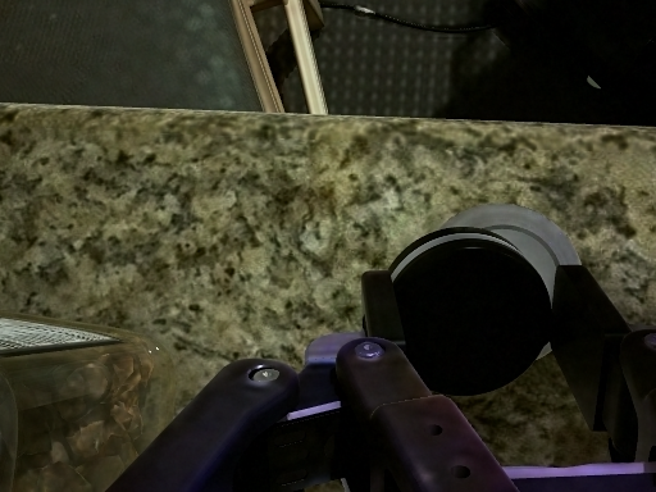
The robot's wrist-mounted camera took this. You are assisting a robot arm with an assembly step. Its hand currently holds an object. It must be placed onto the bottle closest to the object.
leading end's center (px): x=457, y=301
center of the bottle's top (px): x=502, y=282
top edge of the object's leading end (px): x=462, y=225
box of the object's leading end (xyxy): [378, 226, 535, 371]
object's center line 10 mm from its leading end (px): x=465, y=317
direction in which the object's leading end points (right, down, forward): [-0.03, -0.32, 0.95]
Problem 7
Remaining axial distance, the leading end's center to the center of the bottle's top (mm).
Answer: Hard to tell when looking along the axis: probably 1 to 22 mm. A side view would help.
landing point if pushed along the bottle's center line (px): x=457, y=301
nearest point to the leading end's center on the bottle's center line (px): x=506, y=280
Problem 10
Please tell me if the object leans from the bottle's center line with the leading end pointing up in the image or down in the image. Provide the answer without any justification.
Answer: up
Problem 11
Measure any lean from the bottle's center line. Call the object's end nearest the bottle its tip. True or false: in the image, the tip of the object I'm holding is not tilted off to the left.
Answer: False
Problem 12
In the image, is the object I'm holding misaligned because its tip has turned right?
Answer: No
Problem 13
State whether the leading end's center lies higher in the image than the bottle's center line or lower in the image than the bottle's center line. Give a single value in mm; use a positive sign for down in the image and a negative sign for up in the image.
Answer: 5.3
